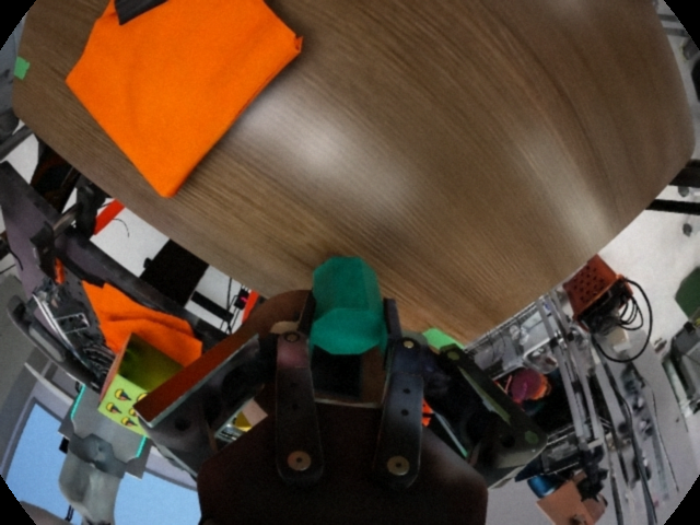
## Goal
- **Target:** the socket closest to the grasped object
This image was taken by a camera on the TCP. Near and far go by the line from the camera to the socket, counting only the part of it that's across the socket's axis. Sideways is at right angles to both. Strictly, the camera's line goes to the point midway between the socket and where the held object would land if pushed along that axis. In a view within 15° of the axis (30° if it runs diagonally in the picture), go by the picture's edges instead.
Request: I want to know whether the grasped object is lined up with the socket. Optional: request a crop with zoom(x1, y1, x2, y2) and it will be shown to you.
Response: zoom(200, 260, 420, 480)
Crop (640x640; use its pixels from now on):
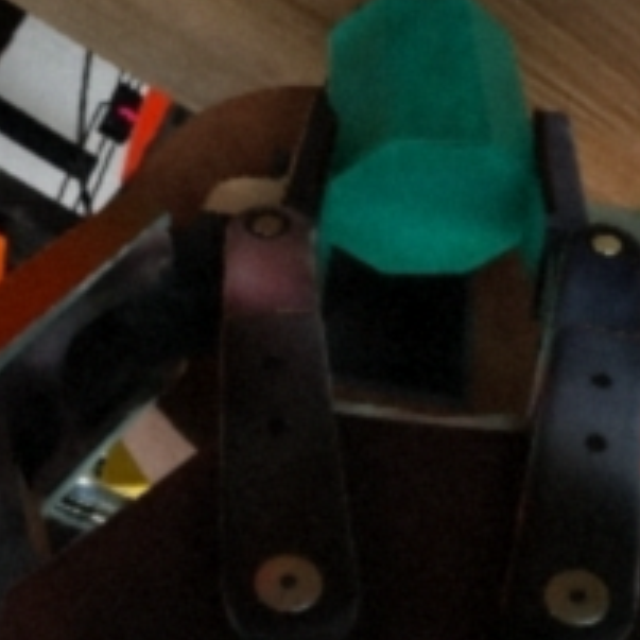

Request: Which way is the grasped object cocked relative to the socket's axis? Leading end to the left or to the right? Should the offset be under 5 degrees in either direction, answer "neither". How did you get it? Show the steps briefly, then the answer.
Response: Leading end at (417, 192)
30 mm back along its center line: (431, 87)
If it were straight, that would be at (473, 100)
The difference has a component of 42.5 px to the left
At about 5.48 px/mm, that's 42.5 / 5.48 = 7.8 mm
Its rear end leans asin(7.8 / 30) = 15° that way, so its leading end points to the right
=> right

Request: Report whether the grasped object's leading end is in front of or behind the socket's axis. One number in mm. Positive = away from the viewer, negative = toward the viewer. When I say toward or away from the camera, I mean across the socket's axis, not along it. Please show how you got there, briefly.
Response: Leading end at (417, 192), socket at (366, 274)
Gap along the axis ≈ 4.1 mm
Pushed straight in, it lands at (411, 203)
Its miss has a component of 83.9 px away from the viewer
Scale that way ≈ 3.9 px/mm
Offset = 83.9 / 3.9 = 21.5 mm
=> 21.5

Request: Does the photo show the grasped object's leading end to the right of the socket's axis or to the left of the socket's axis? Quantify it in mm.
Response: right, 0.2 mm

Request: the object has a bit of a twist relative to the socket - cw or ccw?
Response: ccw

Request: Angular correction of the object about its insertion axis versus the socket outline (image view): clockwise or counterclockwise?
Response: clockwise

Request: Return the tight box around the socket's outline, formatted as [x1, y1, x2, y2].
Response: [241, 158, 468, 399]

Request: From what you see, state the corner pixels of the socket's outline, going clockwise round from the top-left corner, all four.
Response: (284, 158), (468, 210), (461, 399), (241, 349)

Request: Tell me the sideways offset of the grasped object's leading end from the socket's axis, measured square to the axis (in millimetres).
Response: 21.5 mm
